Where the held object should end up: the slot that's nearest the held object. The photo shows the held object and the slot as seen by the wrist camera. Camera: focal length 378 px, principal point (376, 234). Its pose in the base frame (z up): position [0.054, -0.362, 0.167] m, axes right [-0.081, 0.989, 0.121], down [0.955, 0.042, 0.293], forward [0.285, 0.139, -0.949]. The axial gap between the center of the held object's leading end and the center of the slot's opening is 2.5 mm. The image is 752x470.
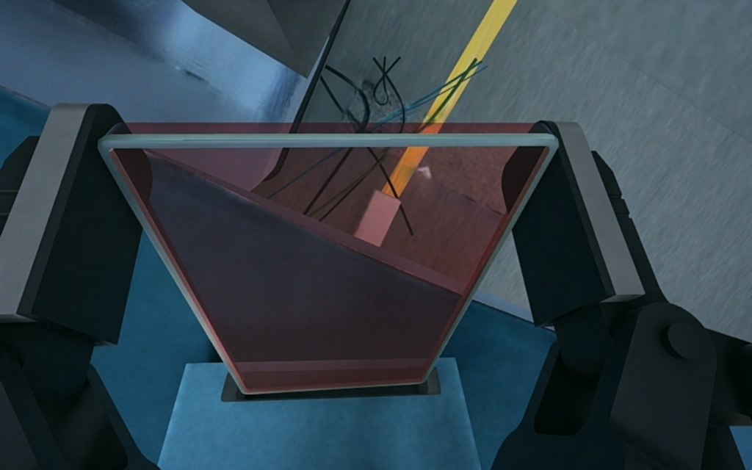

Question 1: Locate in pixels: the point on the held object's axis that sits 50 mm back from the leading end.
(337, 326)

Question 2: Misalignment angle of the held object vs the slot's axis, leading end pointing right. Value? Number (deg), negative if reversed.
+1

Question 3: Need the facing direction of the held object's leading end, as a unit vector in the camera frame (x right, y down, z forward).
[-0.09, 0.66, 0.75]

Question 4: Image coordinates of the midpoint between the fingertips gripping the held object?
(338, 130)

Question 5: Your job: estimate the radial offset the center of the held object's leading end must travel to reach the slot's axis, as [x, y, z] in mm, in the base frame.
[-0.4, -0.6, -0.7]

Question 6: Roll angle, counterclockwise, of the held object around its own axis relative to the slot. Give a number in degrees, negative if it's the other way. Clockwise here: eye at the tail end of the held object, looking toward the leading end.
+1

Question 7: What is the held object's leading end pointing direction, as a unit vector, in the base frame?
[0.85, 0.05, -0.53]

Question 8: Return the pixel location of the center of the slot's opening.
(335, 383)

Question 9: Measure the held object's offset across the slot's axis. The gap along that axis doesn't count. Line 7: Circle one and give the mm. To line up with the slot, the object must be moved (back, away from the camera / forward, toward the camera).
Back, away from the camera, 1 mm

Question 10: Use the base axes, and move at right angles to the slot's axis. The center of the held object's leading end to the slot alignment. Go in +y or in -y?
-y

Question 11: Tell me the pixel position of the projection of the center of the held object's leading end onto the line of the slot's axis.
(335, 381)

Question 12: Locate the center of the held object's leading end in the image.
(336, 382)

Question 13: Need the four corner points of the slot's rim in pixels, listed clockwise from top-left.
(239, 373), (424, 369), (429, 393), (234, 399)

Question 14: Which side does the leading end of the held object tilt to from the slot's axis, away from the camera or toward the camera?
away

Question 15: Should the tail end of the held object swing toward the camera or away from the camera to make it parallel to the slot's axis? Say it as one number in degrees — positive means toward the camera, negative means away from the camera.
-3
